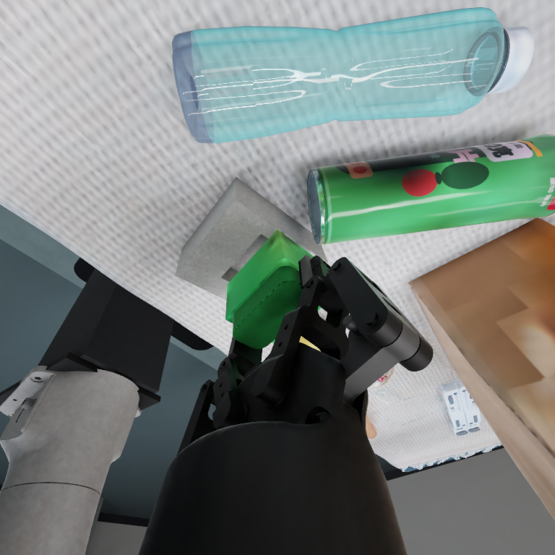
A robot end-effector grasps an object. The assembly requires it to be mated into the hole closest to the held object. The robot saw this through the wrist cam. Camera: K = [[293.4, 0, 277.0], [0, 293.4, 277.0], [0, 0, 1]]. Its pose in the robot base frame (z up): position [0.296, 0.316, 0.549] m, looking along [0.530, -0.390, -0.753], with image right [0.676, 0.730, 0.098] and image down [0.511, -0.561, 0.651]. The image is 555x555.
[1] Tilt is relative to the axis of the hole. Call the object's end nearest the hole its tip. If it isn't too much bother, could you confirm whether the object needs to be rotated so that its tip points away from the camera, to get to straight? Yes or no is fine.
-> No

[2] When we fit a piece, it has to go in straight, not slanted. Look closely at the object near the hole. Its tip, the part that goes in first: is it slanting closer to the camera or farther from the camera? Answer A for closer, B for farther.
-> B

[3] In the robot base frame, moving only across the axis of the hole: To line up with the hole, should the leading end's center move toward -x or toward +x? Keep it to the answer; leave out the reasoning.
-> +x

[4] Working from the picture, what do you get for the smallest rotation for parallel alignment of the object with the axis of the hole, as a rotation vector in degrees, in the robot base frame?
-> [5, 4, 0]

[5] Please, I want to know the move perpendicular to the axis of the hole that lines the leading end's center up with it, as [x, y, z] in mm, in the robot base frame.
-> [15.1, -27.4, 0.0]

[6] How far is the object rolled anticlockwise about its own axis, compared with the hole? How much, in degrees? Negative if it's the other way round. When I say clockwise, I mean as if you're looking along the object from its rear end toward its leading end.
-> -1

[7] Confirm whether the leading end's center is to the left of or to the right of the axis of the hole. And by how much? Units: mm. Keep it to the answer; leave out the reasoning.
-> right, 12 mm

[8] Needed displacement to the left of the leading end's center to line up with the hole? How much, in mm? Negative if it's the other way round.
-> 12

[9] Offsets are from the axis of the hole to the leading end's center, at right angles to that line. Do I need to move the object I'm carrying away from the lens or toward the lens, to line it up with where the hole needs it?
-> I need to move it away from the lens.

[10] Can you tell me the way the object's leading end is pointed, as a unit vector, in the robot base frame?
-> [0.07, -0.08, -0.99]

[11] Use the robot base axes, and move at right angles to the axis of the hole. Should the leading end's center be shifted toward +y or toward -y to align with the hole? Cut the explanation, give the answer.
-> -y
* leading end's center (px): [281, 278]
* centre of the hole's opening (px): [266, 272]
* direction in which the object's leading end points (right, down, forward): [-0.11, -0.57, 0.82]
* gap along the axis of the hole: 45 mm
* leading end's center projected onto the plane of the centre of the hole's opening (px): [275, 246]
